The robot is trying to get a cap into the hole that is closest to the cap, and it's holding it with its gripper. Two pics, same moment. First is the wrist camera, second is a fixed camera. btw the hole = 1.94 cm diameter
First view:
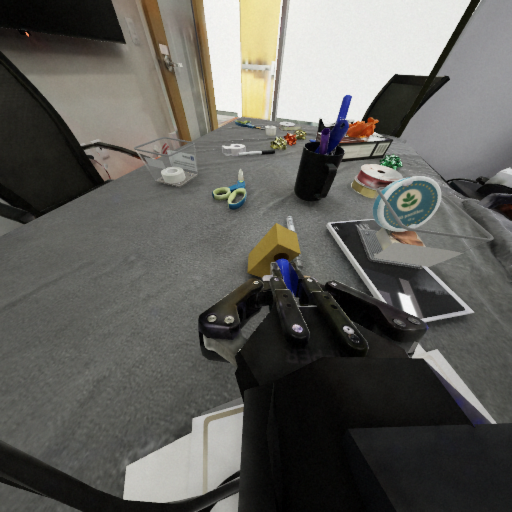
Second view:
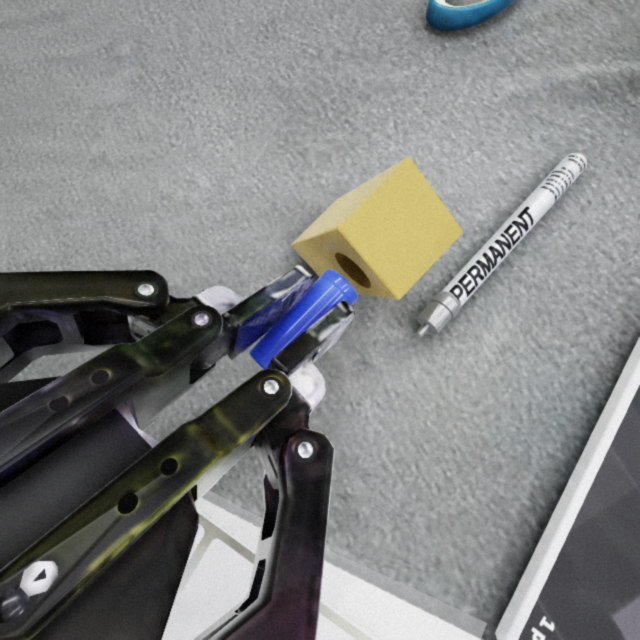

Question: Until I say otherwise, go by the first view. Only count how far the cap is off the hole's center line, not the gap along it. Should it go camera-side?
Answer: Yes.

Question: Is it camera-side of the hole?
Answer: No.
